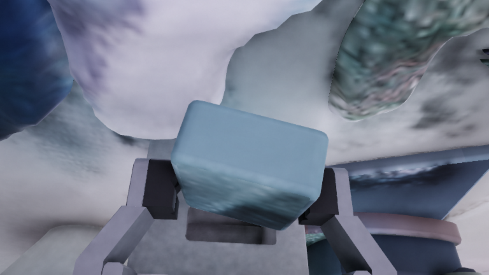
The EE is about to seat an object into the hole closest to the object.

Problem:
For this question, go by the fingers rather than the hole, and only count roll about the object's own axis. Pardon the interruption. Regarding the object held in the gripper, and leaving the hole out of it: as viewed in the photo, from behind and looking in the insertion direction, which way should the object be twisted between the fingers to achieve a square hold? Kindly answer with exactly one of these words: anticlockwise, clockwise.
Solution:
anticlockwise
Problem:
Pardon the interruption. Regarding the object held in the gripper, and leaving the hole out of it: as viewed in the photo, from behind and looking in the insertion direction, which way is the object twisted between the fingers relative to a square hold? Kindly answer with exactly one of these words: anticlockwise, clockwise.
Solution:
clockwise
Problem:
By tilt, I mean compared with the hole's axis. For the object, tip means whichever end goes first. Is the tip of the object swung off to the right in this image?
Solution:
Yes.
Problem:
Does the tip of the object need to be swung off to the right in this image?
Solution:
No.
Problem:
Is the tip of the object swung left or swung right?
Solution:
It's swung right.
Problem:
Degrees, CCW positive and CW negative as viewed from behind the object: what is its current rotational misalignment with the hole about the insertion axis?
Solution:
-13°
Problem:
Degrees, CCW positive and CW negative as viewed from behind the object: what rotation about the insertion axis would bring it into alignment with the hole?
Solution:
13°
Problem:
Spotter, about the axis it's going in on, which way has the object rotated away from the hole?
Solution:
Clockwise
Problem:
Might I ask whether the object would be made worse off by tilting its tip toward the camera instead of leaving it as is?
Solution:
No
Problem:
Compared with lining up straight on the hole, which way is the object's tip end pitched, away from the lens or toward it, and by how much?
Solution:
Away from the lens, 11°
